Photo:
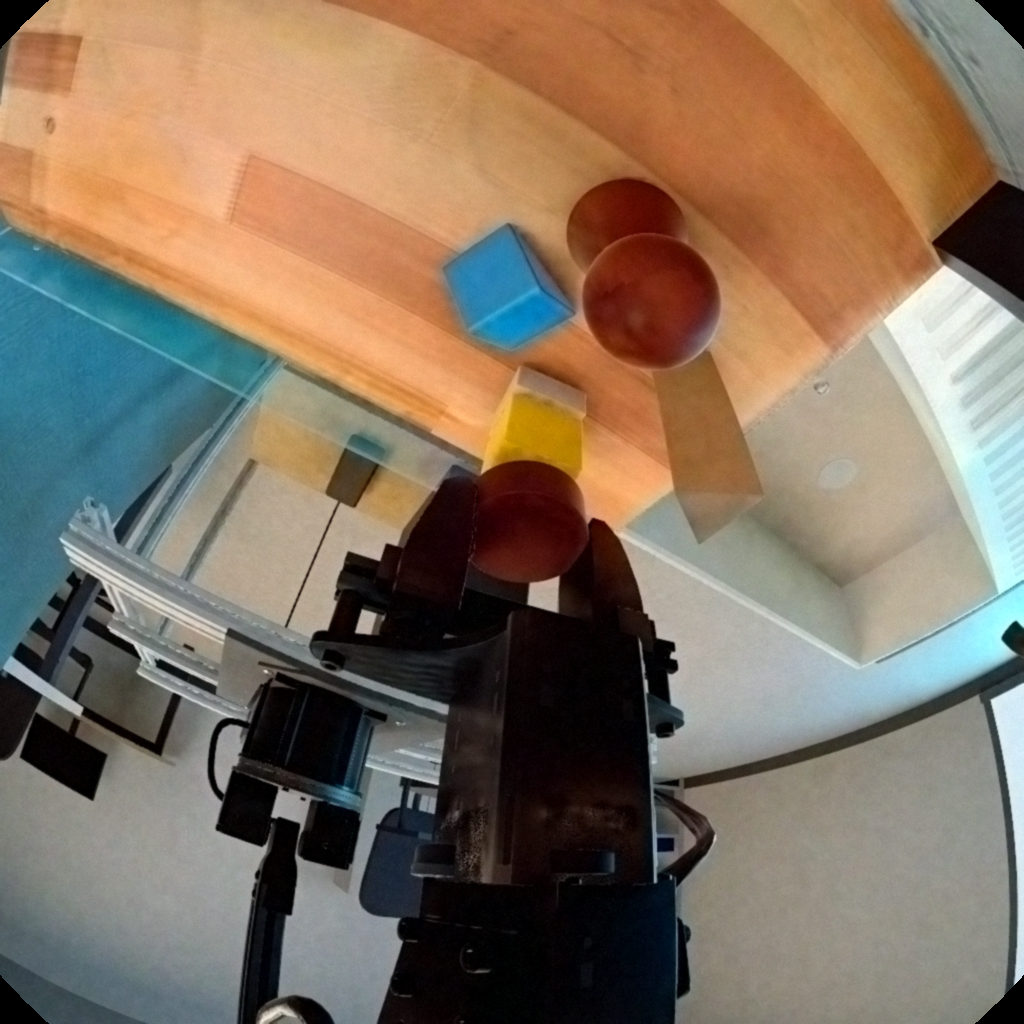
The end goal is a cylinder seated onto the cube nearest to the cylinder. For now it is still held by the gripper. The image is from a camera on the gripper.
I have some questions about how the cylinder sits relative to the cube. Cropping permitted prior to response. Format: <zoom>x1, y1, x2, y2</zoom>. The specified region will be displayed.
<zoom>410, 390, 620, 600</zoom>
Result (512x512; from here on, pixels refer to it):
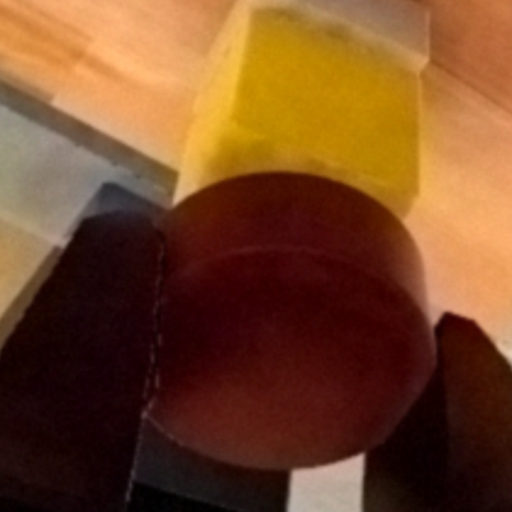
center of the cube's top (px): (286, 228)
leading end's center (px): (280, 288)
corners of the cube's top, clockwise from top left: (229, 124), (424, 199), (334, 318), (159, 255)
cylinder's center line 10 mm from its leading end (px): (279, 336)
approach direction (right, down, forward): [0.11, -0.75, 0.65]
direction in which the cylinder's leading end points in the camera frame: [0.04, -0.65, 0.76]
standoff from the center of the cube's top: 7.0 mm
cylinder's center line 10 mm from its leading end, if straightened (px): (273, 343)
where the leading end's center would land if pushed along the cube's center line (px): (285, 251)
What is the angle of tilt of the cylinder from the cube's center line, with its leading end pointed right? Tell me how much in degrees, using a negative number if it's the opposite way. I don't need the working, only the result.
-3.5
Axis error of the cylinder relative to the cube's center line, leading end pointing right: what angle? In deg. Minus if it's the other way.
-3.5
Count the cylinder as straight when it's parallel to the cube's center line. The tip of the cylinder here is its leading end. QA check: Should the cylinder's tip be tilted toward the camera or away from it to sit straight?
The tip should be tilted 8.5° toward the camera.
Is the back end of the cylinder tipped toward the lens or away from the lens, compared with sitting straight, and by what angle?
Toward the lens, 8.5°
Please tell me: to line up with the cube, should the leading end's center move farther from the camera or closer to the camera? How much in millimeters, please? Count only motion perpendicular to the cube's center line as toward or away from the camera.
4.7 mm closer
